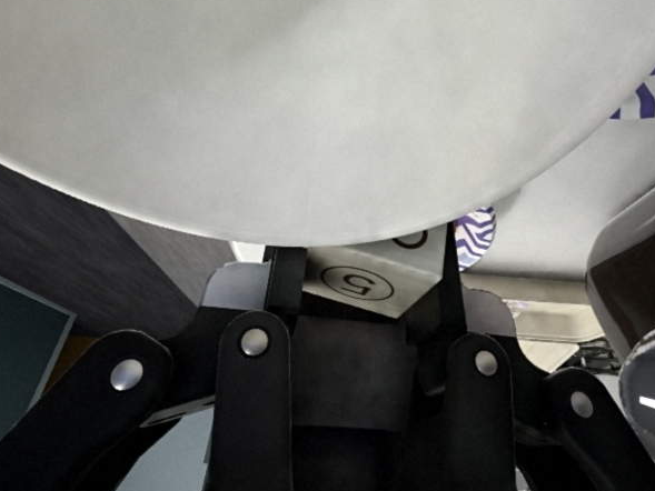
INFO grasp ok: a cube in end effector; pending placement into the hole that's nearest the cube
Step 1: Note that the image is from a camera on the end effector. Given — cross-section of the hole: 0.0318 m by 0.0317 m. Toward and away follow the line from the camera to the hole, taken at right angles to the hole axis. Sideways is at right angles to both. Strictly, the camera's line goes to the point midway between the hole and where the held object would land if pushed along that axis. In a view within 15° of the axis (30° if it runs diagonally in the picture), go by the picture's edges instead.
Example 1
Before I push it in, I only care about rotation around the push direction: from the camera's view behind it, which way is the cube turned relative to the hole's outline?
Clockwise
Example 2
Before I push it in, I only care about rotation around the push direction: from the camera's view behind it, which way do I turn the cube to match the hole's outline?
Counterclockwise
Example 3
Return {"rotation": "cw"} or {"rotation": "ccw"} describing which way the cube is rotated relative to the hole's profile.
{"rotation": "cw"}
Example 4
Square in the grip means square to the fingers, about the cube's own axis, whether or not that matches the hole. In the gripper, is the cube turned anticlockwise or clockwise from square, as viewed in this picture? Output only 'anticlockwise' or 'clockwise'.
clockwise
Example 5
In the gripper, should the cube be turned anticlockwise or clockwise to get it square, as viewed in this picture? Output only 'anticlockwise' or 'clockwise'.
anticlockwise
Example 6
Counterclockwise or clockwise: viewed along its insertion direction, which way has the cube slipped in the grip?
It has slipped clockwise in the grip.
